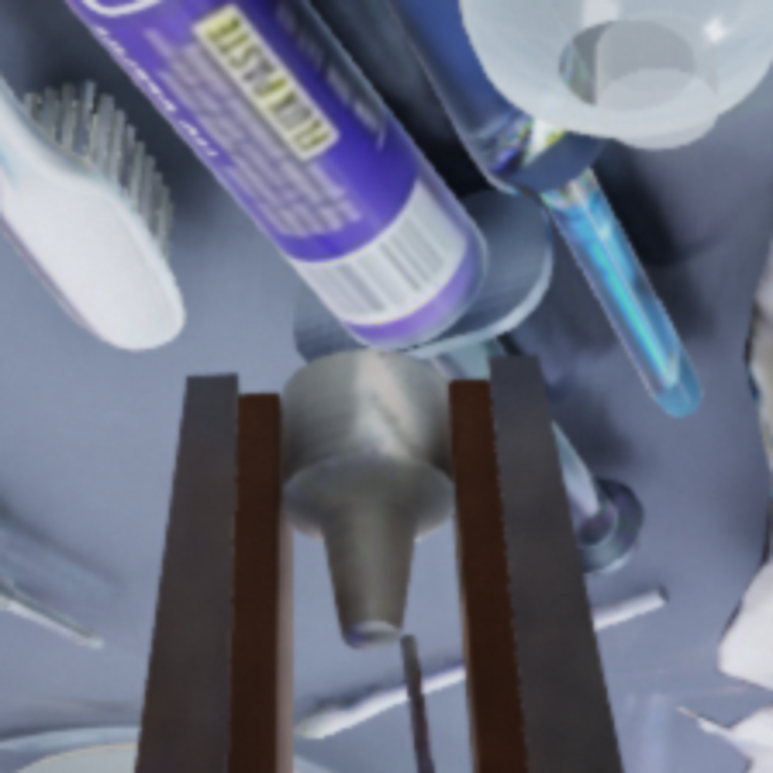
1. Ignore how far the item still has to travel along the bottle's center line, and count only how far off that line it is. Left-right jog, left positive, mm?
-22 mm
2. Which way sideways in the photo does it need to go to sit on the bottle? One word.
right
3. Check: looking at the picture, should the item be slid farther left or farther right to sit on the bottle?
Farther right
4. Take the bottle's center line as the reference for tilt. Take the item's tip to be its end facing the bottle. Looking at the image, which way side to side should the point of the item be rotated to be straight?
Right
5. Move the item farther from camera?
No
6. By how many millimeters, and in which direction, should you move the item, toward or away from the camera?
6 mm toward the camera
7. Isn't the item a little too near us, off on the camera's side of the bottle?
No
